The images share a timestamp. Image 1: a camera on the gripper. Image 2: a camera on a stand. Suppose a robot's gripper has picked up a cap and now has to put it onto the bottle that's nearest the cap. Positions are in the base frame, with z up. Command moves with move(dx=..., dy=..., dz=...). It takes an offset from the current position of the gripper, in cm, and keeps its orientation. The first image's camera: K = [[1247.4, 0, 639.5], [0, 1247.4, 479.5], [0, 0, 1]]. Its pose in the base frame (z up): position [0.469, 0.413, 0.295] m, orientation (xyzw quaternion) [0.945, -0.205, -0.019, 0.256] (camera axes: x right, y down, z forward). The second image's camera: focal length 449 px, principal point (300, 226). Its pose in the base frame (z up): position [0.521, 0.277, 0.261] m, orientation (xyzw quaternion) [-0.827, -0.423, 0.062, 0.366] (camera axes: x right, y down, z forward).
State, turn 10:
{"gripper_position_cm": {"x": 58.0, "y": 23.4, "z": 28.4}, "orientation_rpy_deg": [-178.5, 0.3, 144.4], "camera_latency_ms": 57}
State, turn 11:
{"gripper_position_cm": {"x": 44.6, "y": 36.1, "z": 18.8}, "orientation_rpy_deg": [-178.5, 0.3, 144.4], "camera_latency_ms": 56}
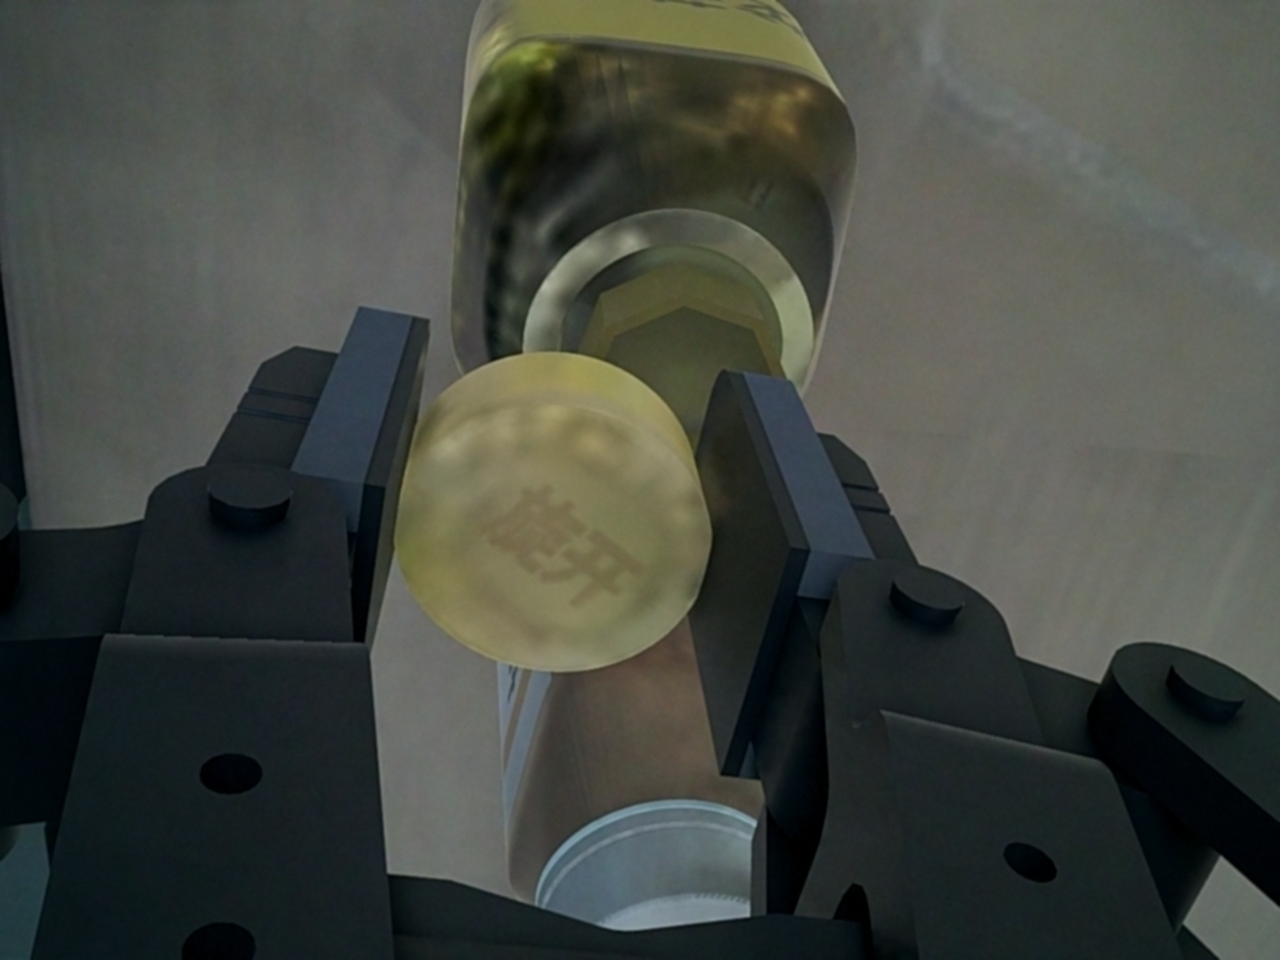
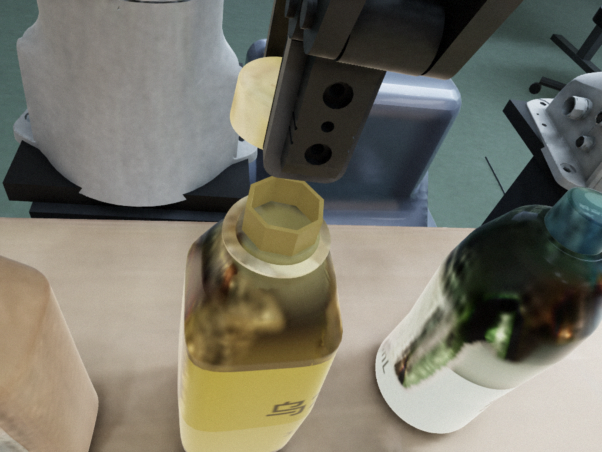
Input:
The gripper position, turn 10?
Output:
{"x": 58.0, "y": 23.4, "z": 28.4}
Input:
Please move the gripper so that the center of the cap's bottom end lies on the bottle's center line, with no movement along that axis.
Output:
move(dx=1.5, dy=-0.5, dz=0.0)
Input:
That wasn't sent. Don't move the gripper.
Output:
move(dx=0.0, dy=0.0, dz=0.0)
